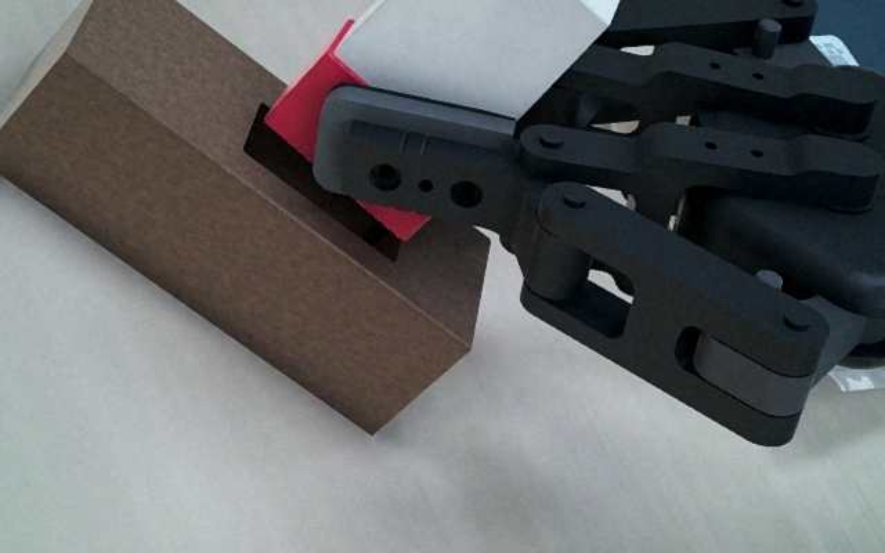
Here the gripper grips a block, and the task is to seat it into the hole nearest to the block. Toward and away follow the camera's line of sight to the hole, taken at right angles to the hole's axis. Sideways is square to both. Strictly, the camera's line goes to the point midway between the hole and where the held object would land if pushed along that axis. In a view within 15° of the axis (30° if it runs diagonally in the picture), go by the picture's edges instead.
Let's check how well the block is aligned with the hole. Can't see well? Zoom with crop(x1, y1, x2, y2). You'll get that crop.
crop(200, 0, 670, 470)
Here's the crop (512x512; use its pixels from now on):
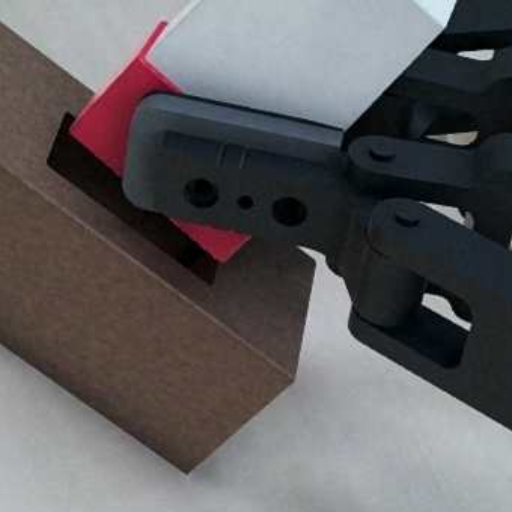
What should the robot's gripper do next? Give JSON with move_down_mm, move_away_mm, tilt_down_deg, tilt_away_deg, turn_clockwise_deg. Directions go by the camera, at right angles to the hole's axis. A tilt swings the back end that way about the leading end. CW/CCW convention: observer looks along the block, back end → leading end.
{"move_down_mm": 0.2, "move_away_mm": -0.2, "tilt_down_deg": 1, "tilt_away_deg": 0, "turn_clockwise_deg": -8}
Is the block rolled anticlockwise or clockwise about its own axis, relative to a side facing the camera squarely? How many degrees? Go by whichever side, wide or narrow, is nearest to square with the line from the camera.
7° anticlockwise
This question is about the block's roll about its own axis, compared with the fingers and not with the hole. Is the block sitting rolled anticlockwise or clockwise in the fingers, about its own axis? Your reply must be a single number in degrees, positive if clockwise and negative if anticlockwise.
+8
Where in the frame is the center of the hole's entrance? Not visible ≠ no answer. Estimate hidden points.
(138,198)
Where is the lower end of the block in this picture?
(158,177)
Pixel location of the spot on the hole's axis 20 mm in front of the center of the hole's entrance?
(203,134)
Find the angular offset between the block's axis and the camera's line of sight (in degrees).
58
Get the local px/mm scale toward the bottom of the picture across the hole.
5.3
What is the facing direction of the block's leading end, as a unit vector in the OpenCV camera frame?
[-0.62, 0.58, 0.53]
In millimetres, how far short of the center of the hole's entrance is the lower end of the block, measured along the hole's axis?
6 mm
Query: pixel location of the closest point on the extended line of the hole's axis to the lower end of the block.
(158,178)
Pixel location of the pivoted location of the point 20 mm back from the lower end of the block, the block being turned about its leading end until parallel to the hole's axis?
(224,112)
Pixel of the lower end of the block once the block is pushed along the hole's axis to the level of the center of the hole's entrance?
(138,197)
